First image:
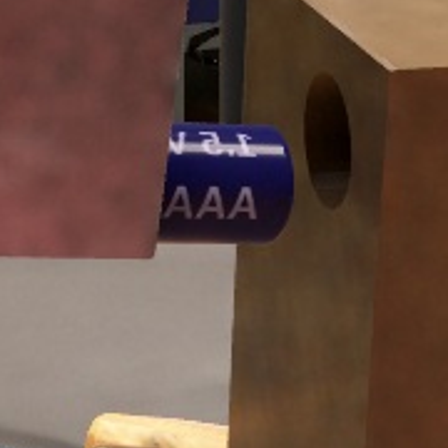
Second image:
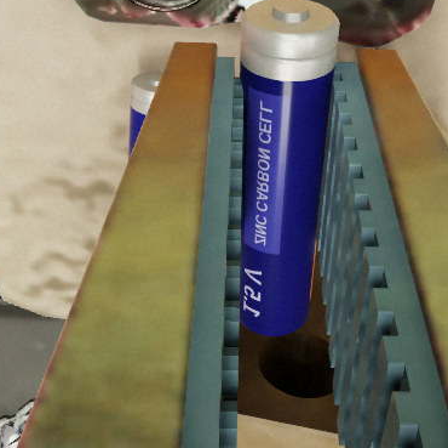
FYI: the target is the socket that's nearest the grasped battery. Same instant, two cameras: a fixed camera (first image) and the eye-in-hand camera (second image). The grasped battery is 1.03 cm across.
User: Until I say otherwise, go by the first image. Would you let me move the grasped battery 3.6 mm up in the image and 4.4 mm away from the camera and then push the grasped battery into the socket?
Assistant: Not yet. Swing the grasped battery's back end 5 deg down in the image and 7 deg away from the camera, pivoting on its leading end. Then make that move, and slide it straight in.
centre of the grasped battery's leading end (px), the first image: [272, 184]
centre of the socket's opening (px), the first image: [326, 140]
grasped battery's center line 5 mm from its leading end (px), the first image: [219, 183]
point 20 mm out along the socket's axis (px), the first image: [112, 153]
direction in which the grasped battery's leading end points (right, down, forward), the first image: [0.94, 0.06, 0.33]
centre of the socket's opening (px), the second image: [302, 363]
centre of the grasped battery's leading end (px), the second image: [272, 310]
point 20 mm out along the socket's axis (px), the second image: [327, 247]
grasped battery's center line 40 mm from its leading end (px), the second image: [288, 45]
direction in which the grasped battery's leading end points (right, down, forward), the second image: [-0.05, 0.83, 0.56]
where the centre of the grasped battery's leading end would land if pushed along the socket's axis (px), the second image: [265, 347]
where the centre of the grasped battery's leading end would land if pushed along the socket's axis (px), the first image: [346, 179]
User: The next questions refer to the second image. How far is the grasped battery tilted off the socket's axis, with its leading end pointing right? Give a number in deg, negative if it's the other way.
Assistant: 4
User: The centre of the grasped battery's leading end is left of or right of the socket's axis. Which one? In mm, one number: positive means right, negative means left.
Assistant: -5.5
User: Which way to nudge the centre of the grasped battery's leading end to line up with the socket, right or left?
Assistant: right
